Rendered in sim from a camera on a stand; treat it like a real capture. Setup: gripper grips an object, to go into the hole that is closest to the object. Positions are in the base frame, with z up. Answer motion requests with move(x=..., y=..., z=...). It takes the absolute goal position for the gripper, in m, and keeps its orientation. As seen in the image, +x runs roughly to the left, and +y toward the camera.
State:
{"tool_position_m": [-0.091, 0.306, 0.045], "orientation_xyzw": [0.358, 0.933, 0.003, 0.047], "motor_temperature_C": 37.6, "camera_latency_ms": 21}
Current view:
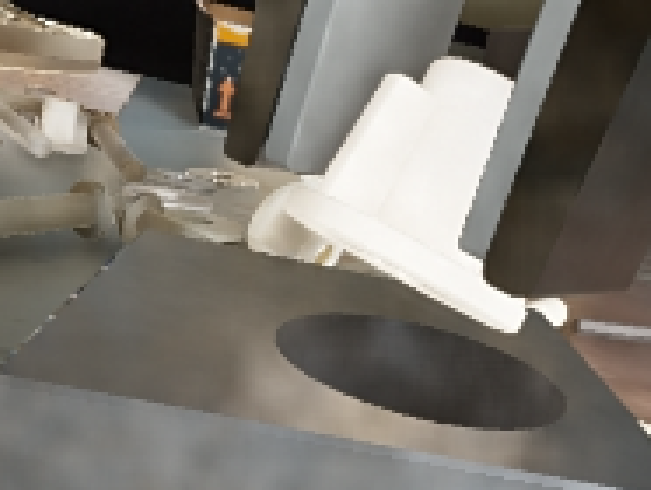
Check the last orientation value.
[0.358, 0.933, 0.003, 0.047]

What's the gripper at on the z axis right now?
0.045

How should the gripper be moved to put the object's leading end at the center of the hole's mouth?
move(x=-0.095, y=0.306, z=0.037)
